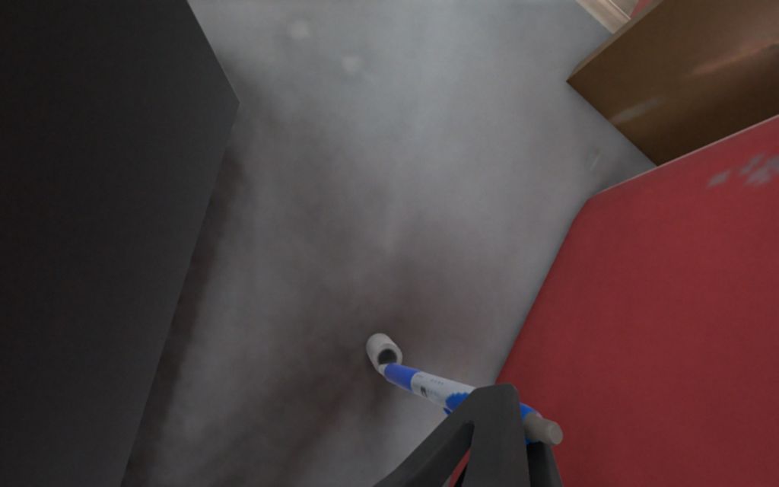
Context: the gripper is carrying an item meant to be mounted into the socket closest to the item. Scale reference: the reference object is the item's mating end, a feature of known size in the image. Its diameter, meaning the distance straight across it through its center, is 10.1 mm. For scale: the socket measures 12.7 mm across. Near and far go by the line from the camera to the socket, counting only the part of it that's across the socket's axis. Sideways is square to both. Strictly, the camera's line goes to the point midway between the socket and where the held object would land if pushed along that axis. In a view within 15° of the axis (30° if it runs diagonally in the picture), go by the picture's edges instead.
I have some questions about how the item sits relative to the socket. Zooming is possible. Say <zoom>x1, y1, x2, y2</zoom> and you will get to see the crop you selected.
<zoom>300, 320, 400, 420</zoom>
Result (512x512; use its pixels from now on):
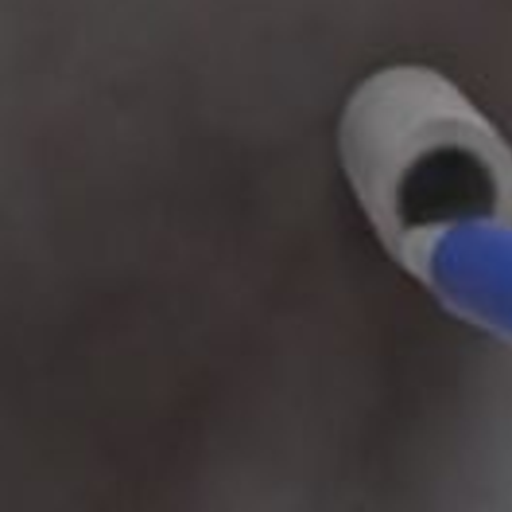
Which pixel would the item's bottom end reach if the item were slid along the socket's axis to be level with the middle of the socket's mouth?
[388, 192]
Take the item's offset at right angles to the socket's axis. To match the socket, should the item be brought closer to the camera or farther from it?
Farther
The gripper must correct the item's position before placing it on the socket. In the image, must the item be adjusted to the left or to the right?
To the right
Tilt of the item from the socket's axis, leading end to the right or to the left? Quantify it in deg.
left, 11 deg
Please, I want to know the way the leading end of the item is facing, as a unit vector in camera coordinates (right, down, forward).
[-0.31, 0.24, 0.92]
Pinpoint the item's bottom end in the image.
[417, 246]
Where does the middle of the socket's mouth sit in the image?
[447, 197]
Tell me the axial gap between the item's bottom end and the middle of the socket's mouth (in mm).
25.6 mm
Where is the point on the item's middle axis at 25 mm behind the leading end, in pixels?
[484, 272]
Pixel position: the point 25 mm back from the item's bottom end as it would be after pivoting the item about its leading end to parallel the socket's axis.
[453, 312]
